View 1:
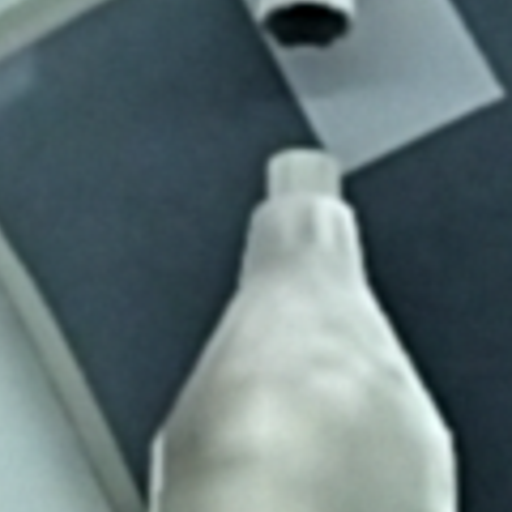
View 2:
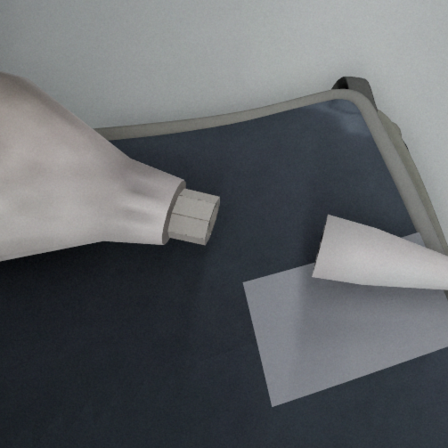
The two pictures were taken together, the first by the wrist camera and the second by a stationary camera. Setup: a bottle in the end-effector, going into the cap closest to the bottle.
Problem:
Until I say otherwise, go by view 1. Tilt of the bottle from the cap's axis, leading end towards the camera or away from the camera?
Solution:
away
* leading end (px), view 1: [303, 166]
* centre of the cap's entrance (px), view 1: [306, 25]
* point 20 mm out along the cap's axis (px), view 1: [305, 132]
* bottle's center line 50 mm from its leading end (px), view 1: [303, 470]
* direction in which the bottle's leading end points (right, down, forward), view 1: [0.03, -0.90, 0.43]
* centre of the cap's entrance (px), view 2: [319, 245]
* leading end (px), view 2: [212, 220]
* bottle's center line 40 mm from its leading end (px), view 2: [28, 179]
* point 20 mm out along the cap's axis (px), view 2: [238, 227]
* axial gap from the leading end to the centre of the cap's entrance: 26.1 mm
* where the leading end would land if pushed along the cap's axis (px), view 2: [320, 244]
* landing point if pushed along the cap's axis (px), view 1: [304, 25]
